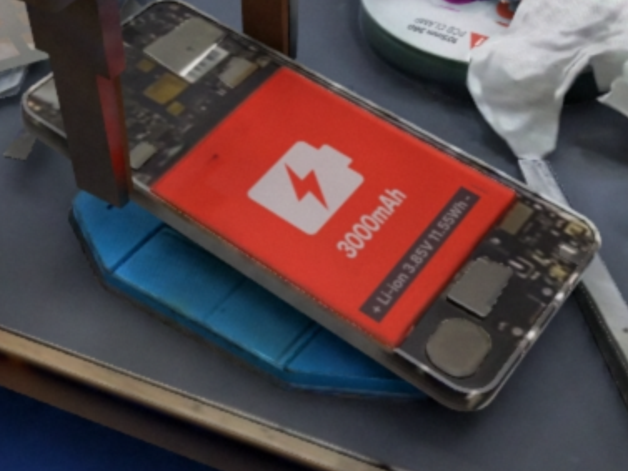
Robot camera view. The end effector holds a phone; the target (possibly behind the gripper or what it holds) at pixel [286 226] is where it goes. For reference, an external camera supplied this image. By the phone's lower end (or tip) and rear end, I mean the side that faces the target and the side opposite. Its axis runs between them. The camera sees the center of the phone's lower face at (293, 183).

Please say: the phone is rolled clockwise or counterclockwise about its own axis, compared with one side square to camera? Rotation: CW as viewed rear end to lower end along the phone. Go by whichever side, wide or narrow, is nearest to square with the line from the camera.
clockwise
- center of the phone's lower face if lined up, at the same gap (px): (285, 174)
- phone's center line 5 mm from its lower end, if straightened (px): (293, 170)
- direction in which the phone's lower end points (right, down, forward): [-0.02, 0.68, 0.73]
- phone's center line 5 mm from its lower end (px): (296, 172)

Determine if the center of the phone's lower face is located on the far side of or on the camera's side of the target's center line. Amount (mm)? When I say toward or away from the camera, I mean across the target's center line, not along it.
camera's side, 4 mm

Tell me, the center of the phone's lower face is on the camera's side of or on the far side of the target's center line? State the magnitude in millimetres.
camera's side, 4 mm

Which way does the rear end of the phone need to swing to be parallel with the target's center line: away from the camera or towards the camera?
away

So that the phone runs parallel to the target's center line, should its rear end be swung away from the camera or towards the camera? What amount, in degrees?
away, 7 deg

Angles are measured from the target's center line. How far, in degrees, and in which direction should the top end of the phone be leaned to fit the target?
8° to the left

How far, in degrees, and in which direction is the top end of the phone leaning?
8° to the right
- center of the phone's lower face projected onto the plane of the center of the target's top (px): (293, 235)
